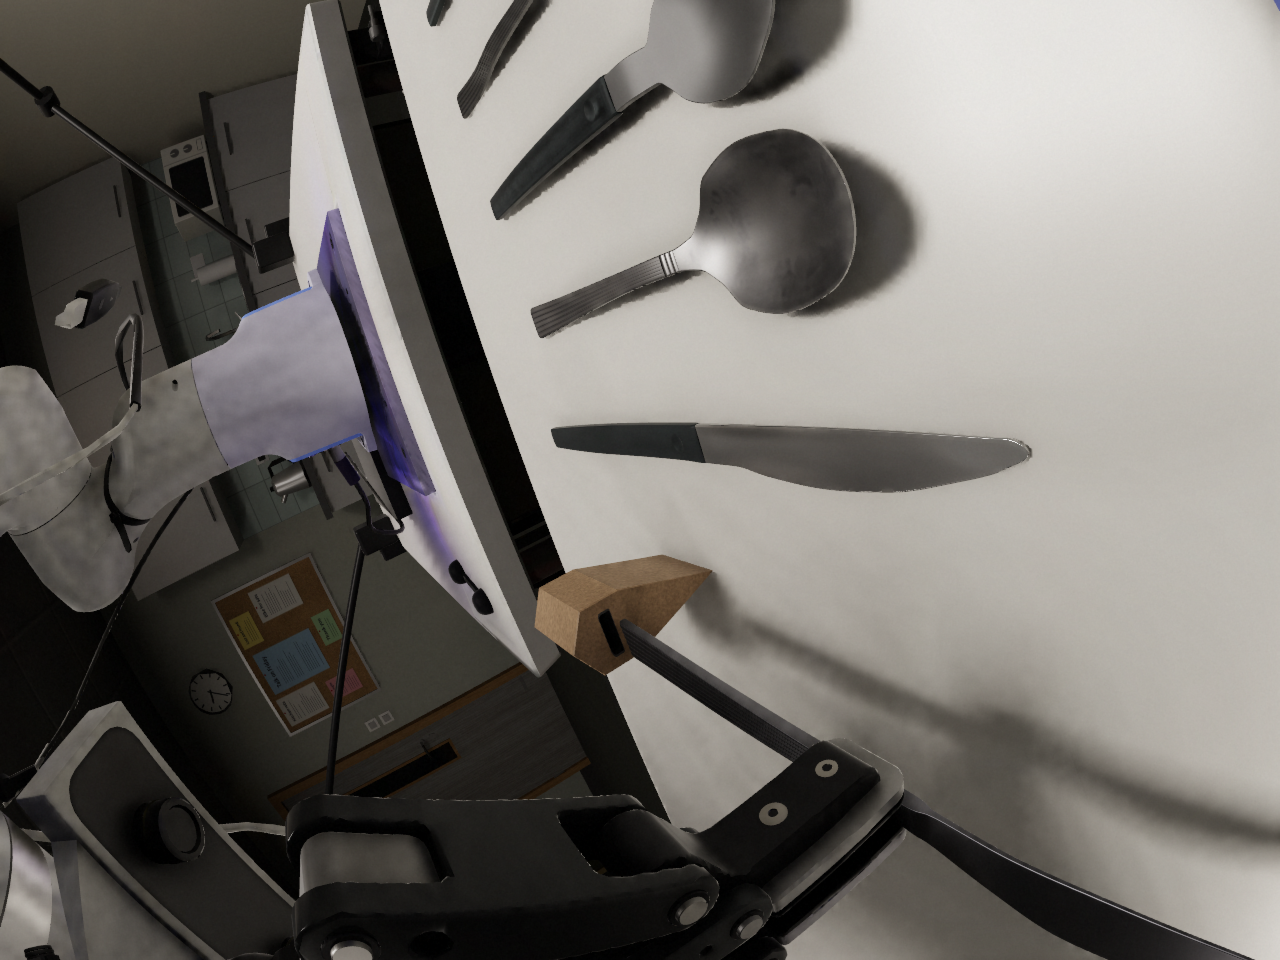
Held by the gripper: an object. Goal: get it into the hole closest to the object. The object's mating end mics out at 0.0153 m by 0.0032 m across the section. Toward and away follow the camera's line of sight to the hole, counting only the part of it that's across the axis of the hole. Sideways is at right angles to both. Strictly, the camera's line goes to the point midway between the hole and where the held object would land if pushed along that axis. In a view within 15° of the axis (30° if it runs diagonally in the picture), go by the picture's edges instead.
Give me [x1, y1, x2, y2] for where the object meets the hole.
[540, 570, 730, 760]
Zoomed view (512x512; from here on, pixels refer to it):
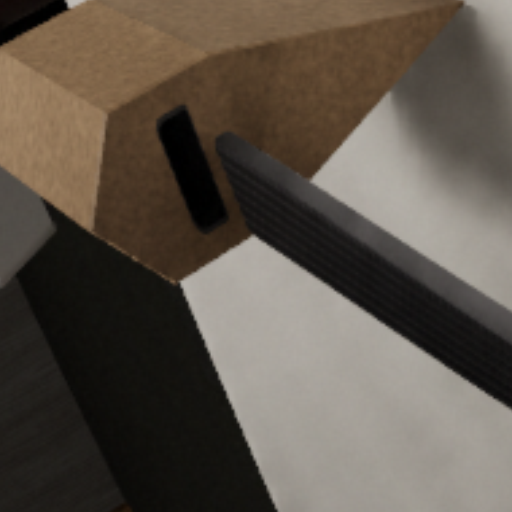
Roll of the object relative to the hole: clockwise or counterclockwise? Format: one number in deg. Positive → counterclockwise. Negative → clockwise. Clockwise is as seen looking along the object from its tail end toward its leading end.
2
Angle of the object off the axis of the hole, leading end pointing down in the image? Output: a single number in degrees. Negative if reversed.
-3
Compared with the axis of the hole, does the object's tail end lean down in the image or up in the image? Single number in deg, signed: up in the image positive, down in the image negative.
-3
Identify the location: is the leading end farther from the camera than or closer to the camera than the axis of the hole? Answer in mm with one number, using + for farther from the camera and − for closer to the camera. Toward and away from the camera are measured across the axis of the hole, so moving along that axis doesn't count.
3.7
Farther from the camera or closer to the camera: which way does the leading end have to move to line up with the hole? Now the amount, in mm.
3.7 mm closer
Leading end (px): (235, 180)
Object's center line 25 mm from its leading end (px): (344, 254)
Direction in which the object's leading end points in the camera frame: [-0.51, -0.13, 0.85]
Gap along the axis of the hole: 3.9 mm
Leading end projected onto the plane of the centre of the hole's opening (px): (219, 171)
